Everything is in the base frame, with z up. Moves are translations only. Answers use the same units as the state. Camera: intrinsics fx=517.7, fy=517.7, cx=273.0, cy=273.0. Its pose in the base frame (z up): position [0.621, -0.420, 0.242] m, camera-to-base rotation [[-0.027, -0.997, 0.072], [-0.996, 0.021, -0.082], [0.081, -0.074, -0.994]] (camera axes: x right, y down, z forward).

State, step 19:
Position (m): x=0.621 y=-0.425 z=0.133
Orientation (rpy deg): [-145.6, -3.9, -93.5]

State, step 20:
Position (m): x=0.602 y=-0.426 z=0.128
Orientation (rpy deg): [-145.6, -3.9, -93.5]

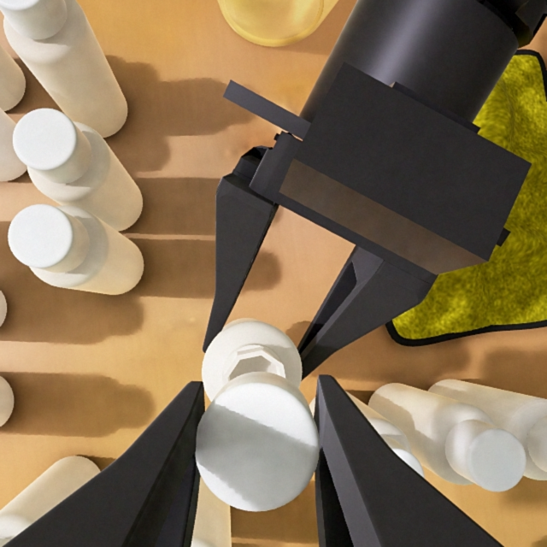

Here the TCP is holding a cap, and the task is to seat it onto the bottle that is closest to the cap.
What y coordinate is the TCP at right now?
-0.426
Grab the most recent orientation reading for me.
[-145.6, -3.9, -93.5]
